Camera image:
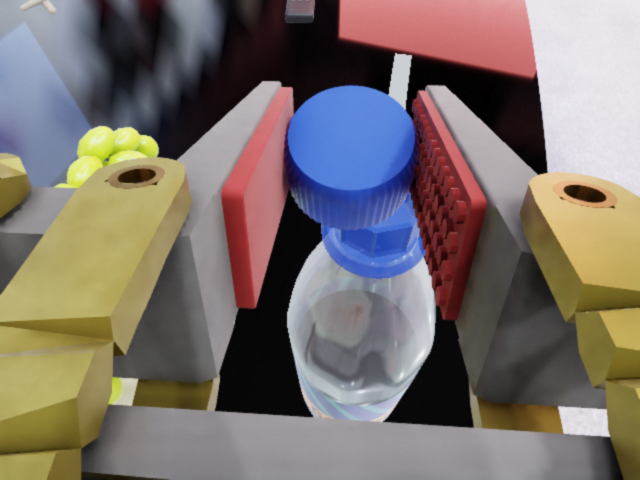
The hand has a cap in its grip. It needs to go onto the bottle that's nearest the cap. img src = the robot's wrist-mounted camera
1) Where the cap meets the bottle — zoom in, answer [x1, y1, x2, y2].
[220, 50, 480, 310]
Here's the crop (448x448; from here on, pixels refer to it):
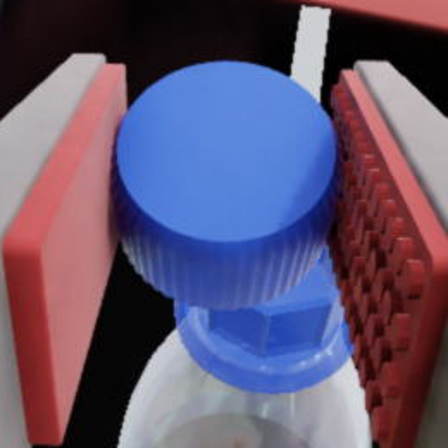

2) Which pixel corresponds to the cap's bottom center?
[222, 214]

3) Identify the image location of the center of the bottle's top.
[278, 247]

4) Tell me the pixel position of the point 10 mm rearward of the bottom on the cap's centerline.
[224, 174]

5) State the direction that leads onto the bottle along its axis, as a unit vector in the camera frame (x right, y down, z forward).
[0.02, 0.53, 0.85]

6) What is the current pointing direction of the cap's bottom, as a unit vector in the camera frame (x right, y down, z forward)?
[0.04, 0.39, 0.92]

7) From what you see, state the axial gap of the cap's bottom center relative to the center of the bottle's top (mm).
6.8

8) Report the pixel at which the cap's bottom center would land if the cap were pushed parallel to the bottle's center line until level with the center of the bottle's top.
[220, 244]

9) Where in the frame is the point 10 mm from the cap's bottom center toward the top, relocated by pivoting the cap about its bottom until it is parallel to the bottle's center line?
[225, 164]

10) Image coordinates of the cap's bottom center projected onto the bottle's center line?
[283, 217]

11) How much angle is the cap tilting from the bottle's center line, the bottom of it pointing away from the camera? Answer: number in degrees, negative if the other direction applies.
9

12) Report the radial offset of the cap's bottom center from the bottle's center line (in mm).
8.7
